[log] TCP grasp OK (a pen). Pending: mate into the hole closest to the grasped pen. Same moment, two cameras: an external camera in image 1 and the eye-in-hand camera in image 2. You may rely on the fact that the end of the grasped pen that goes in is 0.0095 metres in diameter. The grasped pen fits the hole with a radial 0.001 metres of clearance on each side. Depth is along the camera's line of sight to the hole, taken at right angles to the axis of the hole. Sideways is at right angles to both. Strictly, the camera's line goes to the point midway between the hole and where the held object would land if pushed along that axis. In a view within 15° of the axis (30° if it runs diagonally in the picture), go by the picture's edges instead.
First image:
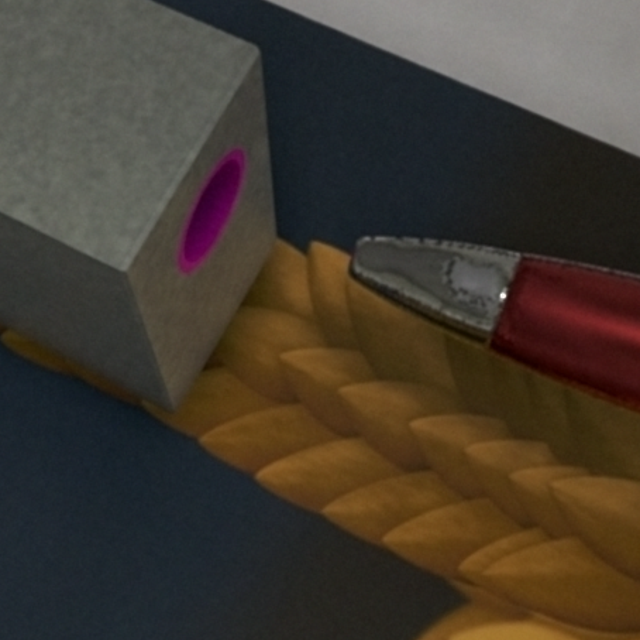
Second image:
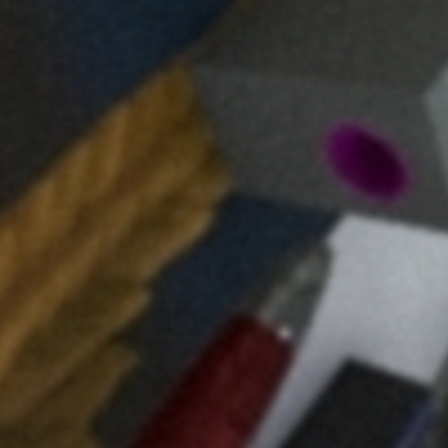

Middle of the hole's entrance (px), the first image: [212, 211]
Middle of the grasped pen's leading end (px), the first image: [352, 256]
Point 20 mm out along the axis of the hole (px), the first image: [386, 294]
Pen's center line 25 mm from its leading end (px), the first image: [603, 333]
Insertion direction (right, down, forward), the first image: [-0.85, -0.46, 0.26]
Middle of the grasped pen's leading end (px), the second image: [322, 245]
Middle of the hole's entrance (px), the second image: [366, 163]
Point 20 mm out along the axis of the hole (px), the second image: [291, 258]
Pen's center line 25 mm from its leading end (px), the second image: [223, 396]
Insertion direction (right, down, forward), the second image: [0.52, -0.56, 0.64]
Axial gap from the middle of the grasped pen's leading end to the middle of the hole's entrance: 15.4 mm
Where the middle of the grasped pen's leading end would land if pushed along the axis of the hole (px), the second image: [378, 172]
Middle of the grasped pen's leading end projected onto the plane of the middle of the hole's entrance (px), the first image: [217, 193]
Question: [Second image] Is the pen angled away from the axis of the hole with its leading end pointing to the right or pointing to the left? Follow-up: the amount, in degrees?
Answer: Left, 4.6°
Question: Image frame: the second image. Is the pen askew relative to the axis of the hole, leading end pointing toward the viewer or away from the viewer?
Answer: Toward
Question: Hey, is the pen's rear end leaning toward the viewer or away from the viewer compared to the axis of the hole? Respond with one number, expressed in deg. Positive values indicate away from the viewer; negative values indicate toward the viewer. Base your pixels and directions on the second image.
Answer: 8.0
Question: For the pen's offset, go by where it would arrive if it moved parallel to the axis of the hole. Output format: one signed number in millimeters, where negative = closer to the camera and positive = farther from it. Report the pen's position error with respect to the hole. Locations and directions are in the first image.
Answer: -1.0
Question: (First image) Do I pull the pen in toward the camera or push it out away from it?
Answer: Push it out away from the camera, 1.0 mm.
